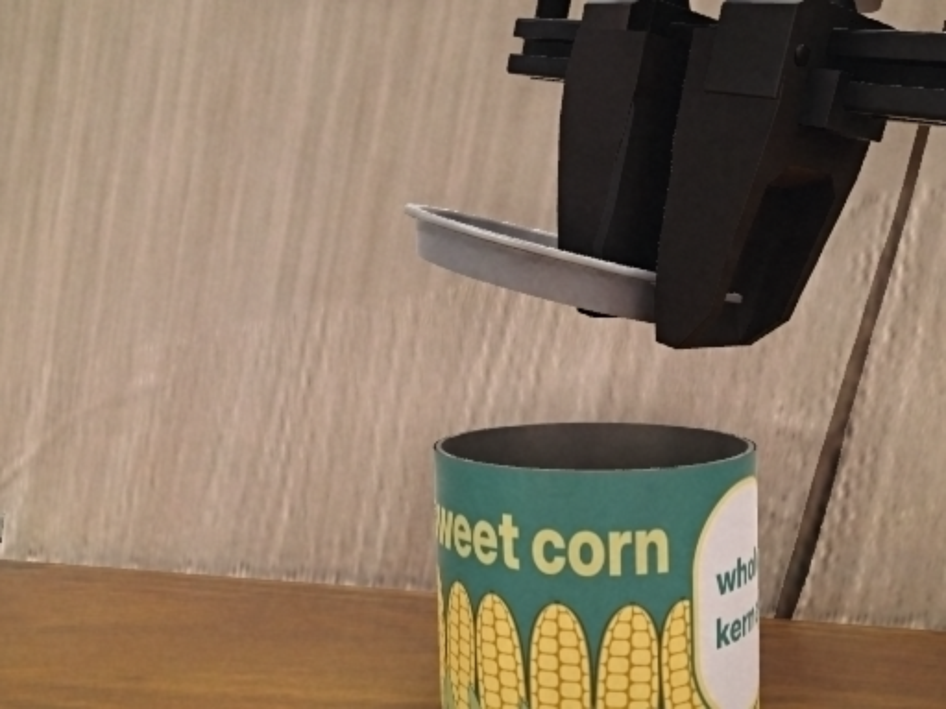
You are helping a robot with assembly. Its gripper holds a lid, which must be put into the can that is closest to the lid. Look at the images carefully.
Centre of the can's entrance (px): (591, 444)
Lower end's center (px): (561, 287)
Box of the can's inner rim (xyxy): [441, 423, 749, 473]
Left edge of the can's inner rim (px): (440, 446)
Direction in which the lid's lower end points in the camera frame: [-0.24, 0.96, 0.18]
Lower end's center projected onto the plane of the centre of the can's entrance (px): (565, 449)
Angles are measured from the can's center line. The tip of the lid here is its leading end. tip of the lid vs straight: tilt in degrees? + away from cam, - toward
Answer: +5°
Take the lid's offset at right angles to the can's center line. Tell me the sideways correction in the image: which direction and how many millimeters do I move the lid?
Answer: Right, 5.2 mm
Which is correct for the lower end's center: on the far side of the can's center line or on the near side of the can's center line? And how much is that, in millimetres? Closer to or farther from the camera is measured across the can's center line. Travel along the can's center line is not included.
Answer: Hard to tell from this view: probably between 11.0 mm to the near side and 1.0 mm to the near side. I'd look again from closer, or from another side.
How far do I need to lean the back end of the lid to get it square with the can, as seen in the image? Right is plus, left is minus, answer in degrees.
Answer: -16°
